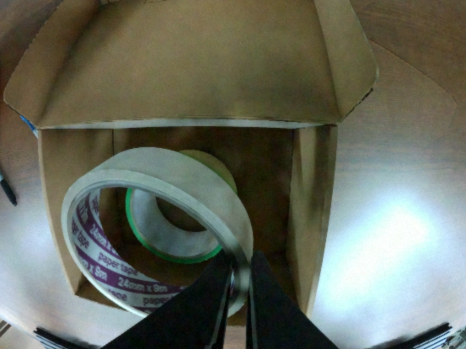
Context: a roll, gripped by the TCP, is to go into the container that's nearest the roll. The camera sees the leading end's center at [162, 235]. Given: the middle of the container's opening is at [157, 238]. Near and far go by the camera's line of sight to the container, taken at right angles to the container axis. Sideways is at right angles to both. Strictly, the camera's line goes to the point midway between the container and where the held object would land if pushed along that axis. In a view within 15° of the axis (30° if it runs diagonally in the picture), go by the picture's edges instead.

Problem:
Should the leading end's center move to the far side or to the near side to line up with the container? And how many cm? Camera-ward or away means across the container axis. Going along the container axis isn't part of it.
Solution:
Far side, 1.32 cm
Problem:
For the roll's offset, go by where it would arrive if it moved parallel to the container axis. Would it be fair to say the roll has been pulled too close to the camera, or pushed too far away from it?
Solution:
pulled
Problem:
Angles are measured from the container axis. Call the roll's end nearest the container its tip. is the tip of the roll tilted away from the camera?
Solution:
no
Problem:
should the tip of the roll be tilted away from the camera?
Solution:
yes
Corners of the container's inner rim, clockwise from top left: [40, 128], [331, 124], [303, 324], [74, 295]
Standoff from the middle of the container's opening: 1.33 cm
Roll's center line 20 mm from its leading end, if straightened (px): [147, 255]
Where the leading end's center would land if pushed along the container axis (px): [171, 225]
